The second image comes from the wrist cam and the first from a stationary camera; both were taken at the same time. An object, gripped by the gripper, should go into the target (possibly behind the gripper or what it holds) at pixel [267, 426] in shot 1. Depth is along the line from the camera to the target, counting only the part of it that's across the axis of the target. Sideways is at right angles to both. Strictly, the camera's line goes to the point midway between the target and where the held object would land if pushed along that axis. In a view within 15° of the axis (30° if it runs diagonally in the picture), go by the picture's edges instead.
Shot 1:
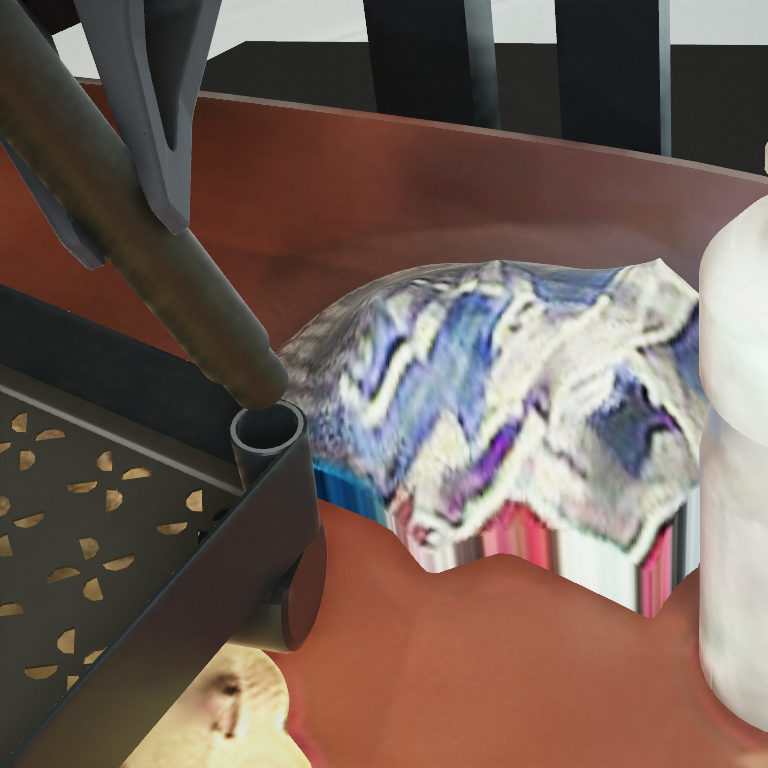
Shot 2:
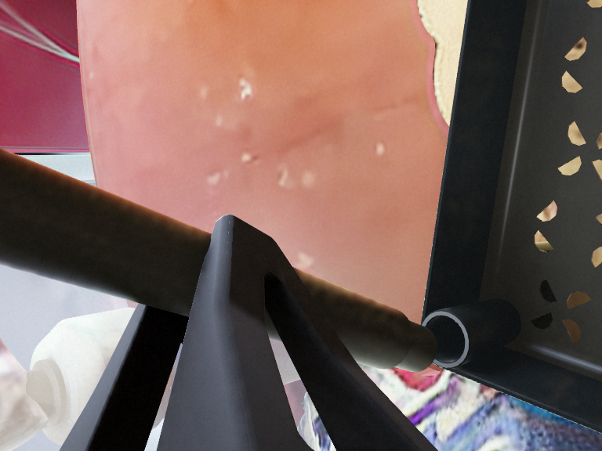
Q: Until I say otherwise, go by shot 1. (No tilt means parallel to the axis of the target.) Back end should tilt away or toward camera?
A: away
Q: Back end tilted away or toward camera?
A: toward
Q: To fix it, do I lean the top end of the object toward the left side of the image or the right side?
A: Right side
